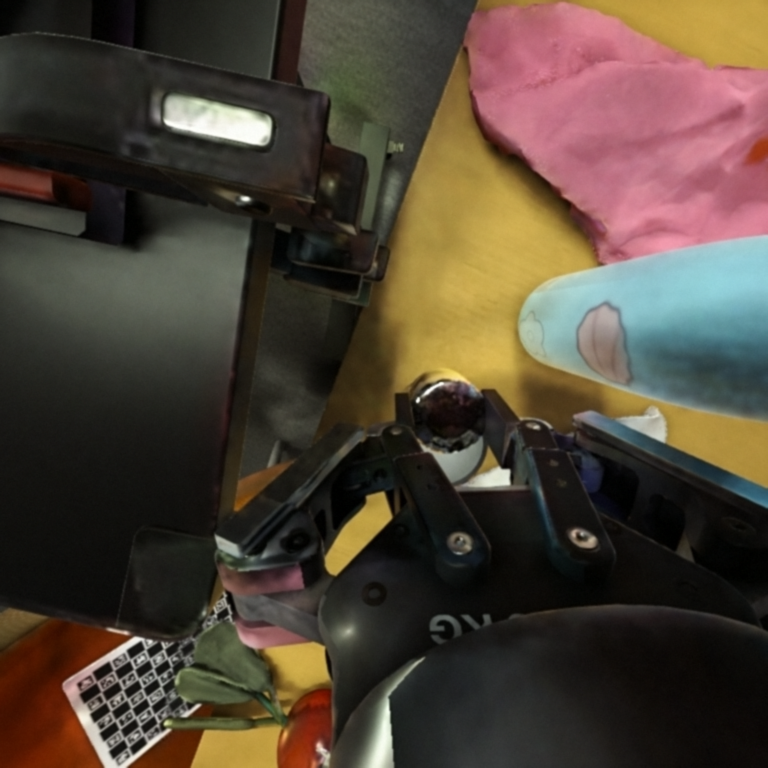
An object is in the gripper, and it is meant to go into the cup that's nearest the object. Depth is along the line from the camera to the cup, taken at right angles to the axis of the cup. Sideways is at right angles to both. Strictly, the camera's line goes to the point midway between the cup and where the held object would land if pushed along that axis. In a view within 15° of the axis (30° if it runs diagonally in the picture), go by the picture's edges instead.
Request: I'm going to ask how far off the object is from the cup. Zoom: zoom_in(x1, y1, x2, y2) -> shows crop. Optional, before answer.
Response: zoom_in(260, 200, 570, 510)
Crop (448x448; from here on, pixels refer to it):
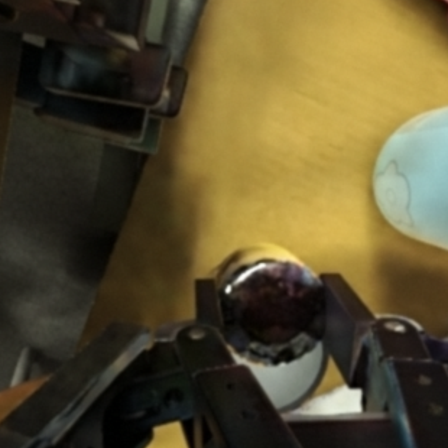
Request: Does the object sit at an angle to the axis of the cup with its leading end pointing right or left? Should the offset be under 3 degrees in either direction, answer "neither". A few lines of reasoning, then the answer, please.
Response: Leading end at (260, 291)
30 mm back along its center line: (272, 315)
If it were straight, that would be at (272, 314)
The difference has a component of 0.1 px right
At about 3.1 px/mm, that's 0.1 / 3.1 = 0.0 mm
Its rear end leans asin(0.0 / 30) = 0° that way
So: neither
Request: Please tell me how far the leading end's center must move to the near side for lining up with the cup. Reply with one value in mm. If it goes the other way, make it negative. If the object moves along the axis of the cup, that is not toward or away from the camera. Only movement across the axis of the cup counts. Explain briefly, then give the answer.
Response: Leading end at (260, 291), cup at (259, 354)
Gap along the axis ≈ 11.2 mm
Pushed straight in, it lands at (256, 284)
Its miss has a component of 66.3 px to the near side
Scale that way ≈ 2.31 px/mm
Offset = 66.3 / 2.31 = 28.7 mm
So: -28.7
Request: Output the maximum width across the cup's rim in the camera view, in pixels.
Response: 124
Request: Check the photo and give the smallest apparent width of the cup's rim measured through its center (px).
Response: 114
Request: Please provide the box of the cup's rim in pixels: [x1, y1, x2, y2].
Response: [198, 295, 321, 410]
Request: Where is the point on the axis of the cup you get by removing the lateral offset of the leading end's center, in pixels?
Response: (263, 364)
